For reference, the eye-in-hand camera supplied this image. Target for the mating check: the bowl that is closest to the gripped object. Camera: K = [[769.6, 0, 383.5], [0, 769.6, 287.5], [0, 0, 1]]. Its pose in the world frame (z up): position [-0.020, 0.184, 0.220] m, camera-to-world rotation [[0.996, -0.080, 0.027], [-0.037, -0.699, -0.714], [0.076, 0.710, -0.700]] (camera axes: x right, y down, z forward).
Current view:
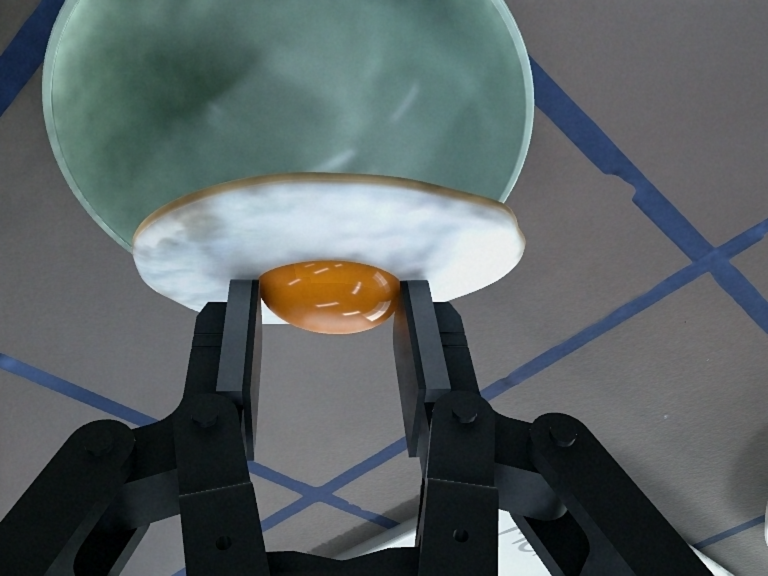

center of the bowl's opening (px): (296, 143)
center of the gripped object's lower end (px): (332, 254)
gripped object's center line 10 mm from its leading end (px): (333, 293)
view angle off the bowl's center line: 35 deg
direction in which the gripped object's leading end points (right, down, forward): [-0.04, -0.95, 0.31]
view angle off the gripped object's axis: 69 deg
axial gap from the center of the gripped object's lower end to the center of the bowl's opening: 22.9 mm
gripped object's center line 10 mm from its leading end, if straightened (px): (333, 283)
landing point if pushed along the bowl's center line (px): (329, 195)
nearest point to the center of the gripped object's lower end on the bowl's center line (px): (296, 201)
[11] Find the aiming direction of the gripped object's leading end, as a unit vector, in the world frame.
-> [0.04, 0.45, -0.89]
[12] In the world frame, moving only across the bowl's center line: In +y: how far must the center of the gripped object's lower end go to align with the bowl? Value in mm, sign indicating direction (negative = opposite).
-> 17.4
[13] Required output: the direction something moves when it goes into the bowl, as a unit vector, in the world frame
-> [0.00, 0.00, -1.00]
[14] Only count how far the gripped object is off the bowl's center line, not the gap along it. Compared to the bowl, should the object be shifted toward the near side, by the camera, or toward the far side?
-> Toward the near side, 16.7 mm.
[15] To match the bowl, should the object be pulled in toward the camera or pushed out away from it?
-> Pulled in
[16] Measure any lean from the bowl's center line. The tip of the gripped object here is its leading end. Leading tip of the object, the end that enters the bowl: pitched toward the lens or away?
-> Toward the lens
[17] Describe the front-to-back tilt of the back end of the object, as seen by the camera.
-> Leaning away from the camera
